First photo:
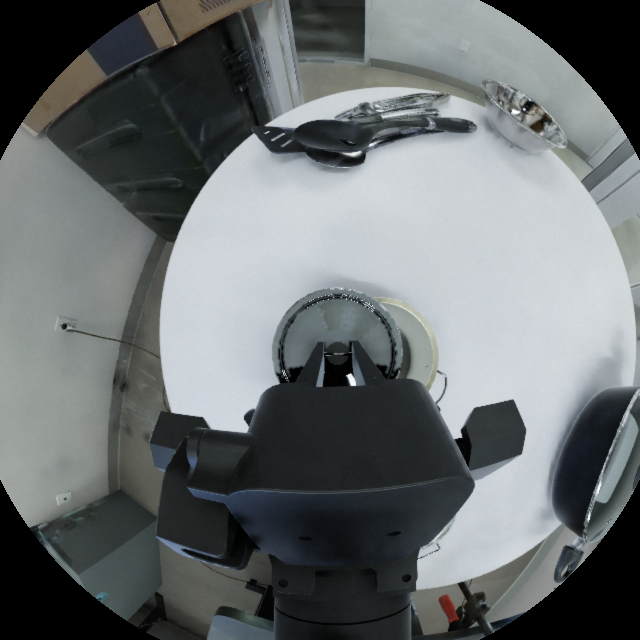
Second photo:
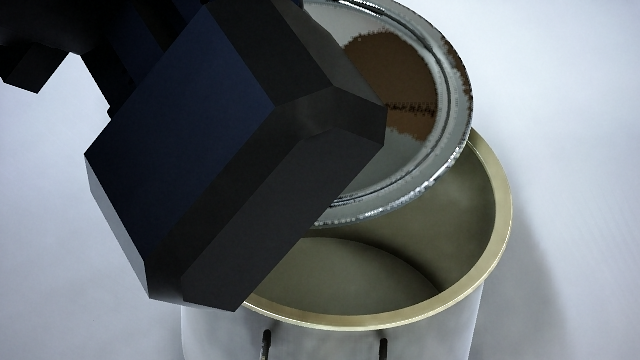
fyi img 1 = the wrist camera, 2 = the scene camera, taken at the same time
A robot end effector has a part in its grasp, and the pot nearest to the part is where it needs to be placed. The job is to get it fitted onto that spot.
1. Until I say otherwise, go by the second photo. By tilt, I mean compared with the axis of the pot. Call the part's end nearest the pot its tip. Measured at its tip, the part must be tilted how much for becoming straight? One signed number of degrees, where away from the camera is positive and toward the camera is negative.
-3°

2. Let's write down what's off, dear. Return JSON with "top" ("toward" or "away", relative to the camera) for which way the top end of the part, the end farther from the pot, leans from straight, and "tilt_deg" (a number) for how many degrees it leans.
{"top": "toward", "tilt_deg": 3}

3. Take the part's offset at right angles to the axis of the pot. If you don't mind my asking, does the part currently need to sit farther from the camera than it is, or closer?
closer

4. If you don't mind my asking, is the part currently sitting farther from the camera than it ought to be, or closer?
farther

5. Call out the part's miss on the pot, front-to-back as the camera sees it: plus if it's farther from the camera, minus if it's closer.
+31.5 mm

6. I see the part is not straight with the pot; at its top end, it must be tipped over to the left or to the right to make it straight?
It must be tipped to the right.

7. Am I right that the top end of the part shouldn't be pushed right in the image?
No

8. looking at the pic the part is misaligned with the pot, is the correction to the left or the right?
to the right

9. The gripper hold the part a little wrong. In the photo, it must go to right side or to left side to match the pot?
Right side

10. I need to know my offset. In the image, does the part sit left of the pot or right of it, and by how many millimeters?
Left of it, 12.7 mm
